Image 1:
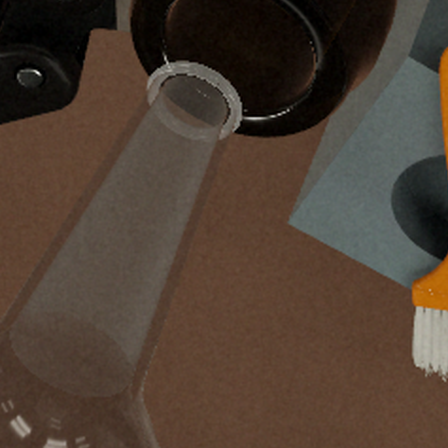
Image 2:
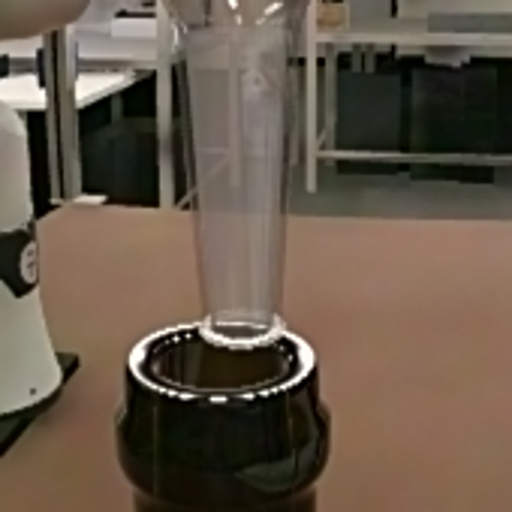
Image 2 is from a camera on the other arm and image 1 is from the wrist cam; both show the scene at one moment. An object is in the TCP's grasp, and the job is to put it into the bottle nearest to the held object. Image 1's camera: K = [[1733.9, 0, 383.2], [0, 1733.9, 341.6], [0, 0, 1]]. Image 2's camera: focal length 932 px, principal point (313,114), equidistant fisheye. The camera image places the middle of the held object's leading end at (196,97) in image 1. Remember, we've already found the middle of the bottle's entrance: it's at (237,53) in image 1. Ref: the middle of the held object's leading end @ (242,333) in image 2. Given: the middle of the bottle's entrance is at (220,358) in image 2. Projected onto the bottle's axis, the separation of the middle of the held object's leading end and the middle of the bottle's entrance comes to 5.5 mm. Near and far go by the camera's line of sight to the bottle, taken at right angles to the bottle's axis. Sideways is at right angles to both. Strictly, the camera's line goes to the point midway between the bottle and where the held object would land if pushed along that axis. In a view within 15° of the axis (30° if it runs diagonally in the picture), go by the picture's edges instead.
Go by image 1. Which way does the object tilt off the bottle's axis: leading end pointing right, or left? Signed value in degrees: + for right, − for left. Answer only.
+1

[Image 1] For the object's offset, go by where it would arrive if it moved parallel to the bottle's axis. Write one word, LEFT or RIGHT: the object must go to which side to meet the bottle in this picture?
RIGHT

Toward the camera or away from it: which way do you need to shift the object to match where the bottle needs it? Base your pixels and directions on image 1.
Toward

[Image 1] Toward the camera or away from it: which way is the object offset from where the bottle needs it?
Away

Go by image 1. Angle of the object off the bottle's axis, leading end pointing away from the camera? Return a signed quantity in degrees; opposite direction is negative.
0
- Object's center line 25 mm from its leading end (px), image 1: (126,239)
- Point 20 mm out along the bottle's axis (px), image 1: (185,164)
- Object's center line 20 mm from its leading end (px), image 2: (238,198)
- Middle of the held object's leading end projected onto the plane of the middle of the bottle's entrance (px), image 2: (243,368)
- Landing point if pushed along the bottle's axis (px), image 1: (210,68)
